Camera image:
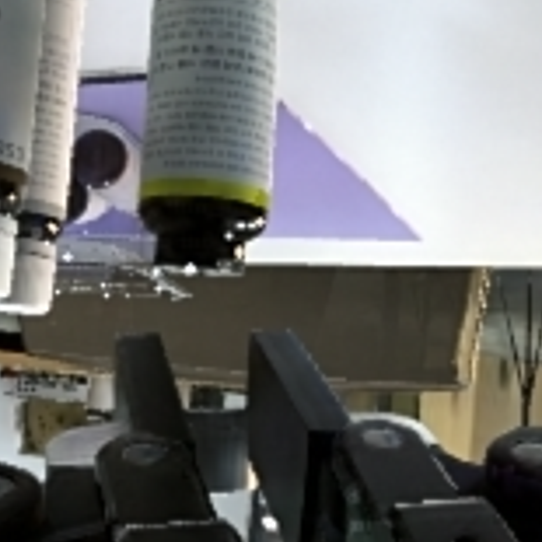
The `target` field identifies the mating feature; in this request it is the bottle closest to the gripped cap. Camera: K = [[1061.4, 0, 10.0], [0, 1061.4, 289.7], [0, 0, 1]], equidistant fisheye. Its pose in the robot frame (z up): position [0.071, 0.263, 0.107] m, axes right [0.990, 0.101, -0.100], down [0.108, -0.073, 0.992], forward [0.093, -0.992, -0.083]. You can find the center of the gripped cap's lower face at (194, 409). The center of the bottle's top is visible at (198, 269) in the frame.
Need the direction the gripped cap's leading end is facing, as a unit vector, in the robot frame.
[-0.12, -0.03, -0.99]

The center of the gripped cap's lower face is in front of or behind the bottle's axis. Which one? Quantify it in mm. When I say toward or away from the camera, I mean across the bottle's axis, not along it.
Unclear from this view: somewhere between 23.0 mm in front and 1.0 mm in front. I'd look again from closer, or from another side.

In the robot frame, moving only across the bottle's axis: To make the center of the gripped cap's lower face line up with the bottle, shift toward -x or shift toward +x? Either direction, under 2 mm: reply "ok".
ok

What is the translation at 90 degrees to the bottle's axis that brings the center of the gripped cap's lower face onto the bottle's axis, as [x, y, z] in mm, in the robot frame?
[0.0, -5.7, 0.0]

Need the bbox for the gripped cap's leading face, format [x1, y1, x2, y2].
[132, 407, 257, 412]

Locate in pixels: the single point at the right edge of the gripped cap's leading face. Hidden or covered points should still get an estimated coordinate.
(257, 407)

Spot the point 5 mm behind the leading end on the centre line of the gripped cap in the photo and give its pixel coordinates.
(195, 439)

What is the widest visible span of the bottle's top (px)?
90 px

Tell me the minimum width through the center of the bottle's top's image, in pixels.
11 px

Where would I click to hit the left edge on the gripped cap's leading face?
(132, 411)

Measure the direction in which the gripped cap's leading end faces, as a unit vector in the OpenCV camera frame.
[-0.02, -0.99, 0.10]

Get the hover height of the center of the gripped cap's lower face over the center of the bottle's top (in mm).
24.6 mm

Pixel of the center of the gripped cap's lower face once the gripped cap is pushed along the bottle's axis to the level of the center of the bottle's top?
(207, 266)
